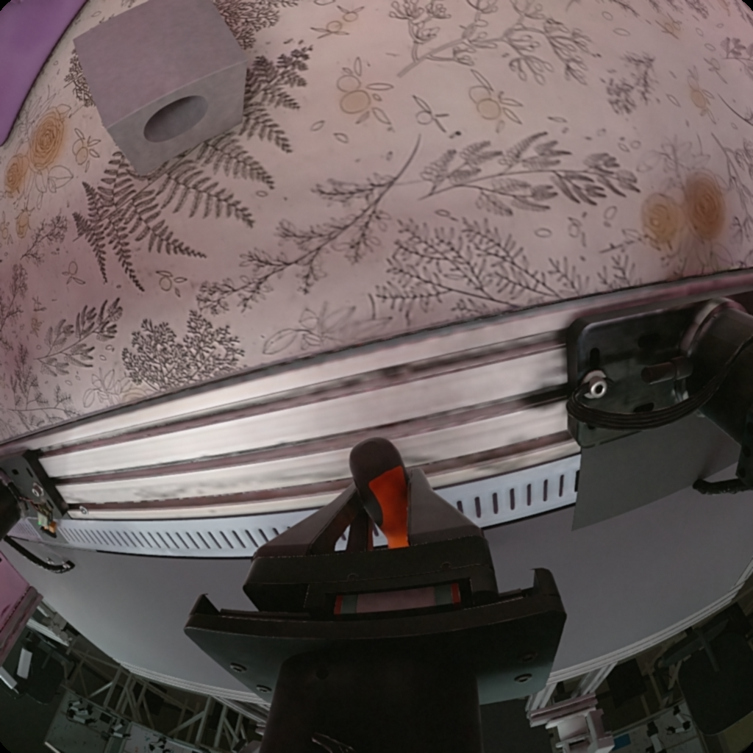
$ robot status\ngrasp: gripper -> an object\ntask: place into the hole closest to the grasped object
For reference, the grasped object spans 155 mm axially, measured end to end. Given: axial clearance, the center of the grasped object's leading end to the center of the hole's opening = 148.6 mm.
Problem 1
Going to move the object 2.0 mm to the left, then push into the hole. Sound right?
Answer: Not yet. Swing the object's tail end 10° to the right and 8° nearer to the camera, pivoting on its leading end. Then make that move, and push it straight in.
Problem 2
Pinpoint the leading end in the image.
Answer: [369, 446]
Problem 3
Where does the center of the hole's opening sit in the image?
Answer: [176, 119]
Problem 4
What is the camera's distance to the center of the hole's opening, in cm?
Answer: 15.0 cm
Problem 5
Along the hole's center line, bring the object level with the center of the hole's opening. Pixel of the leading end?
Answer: [181, 117]
